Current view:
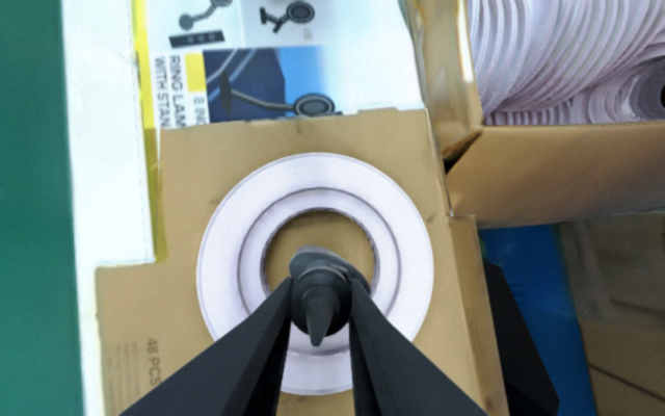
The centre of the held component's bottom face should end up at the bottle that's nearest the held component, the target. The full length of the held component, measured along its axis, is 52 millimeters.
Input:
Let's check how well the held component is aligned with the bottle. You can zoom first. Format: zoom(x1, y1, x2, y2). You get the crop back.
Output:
zoom(250, 250, 400, 400)
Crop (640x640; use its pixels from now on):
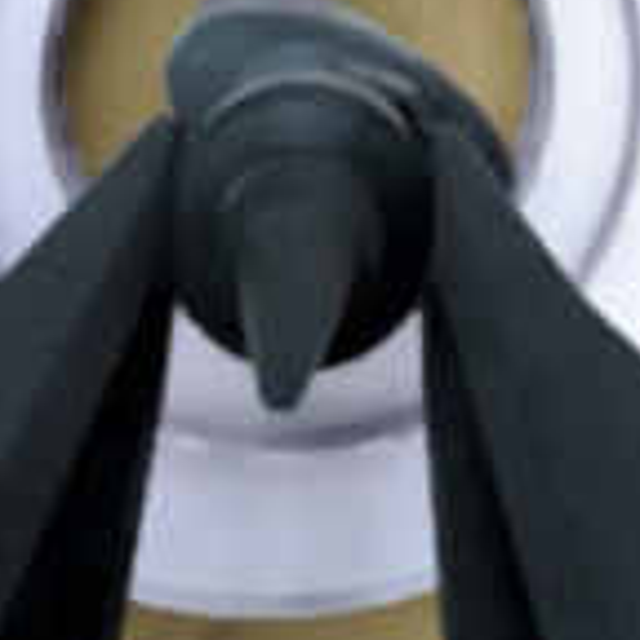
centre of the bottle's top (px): [362, 170]
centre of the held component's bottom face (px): [304, 192]
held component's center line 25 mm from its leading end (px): [296, 256]
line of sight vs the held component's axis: 12°
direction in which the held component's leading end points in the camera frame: [-0.02, 0.15, 0.99]
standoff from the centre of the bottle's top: 3 mm
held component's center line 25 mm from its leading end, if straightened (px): [324, 272]
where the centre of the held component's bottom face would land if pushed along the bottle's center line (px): [302, 184]
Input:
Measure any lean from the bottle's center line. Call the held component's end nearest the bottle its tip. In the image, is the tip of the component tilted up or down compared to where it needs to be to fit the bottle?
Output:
down
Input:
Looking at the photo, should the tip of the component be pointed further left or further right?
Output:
It should be pointed further left.
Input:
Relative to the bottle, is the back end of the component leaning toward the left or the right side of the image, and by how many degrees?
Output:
Toward the left side, 5 degrees
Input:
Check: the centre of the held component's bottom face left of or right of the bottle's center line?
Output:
left
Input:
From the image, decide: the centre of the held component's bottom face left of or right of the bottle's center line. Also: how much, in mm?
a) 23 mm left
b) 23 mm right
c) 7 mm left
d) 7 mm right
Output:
c
